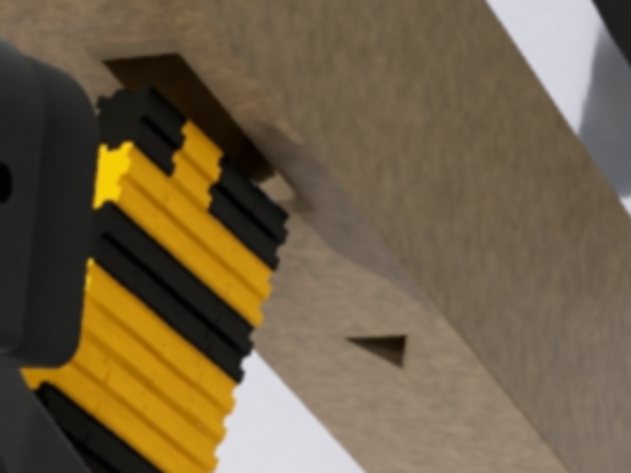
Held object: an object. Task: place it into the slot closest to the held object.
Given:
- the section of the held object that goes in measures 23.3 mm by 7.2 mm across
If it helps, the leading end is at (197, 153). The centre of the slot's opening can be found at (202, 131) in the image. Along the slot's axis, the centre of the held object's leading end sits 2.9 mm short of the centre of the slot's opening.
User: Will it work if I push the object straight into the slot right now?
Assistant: Not yet. Swing the object's tail end 2.3° toward the viewer, pivoting on its leading end. Roll it 6.7° clockwise, as seen from its tail end. Move the object 0.7 mm away from the viewer. Then guide it straight in.

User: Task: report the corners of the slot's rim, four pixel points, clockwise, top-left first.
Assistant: (100, 60), (179, 52), (299, 199), (224, 204)

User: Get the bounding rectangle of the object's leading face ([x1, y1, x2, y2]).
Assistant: [99, 83, 291, 219]

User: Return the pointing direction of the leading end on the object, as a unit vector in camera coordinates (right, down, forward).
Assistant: [0.25, -0.88, 0.40]

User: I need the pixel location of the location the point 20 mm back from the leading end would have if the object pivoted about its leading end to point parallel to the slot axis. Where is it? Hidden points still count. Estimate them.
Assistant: (145, 330)

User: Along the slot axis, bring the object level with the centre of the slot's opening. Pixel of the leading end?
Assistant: (205, 128)

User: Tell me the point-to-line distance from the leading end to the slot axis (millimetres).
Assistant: 0.7
